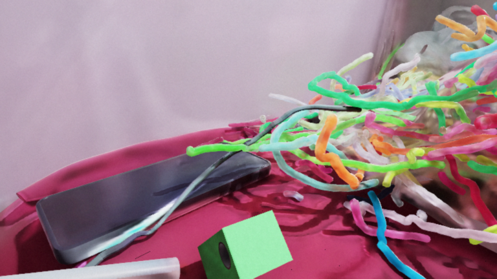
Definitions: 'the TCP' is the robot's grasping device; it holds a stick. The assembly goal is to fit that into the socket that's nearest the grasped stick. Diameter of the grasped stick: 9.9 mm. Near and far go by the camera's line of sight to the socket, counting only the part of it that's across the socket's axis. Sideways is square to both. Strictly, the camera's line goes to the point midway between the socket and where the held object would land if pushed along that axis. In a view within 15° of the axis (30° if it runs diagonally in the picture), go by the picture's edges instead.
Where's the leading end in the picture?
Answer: (175, 269)
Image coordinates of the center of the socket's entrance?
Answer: (224, 255)
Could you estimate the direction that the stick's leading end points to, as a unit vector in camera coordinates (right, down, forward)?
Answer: [0.84, 0.10, 0.53]
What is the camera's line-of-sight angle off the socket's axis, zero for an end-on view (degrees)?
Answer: 72°
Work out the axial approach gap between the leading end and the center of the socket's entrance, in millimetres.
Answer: 21 mm
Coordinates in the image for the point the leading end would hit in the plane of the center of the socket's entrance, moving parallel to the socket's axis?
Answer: (221, 251)
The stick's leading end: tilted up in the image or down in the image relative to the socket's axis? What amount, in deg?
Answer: Down, 13°
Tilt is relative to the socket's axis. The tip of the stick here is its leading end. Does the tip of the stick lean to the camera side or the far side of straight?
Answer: It leans to the far side, by 11°.
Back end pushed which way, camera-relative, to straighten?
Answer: Away from the camera.
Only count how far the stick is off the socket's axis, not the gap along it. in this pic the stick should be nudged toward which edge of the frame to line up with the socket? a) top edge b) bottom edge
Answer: b
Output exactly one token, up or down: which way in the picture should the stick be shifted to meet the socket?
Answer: down
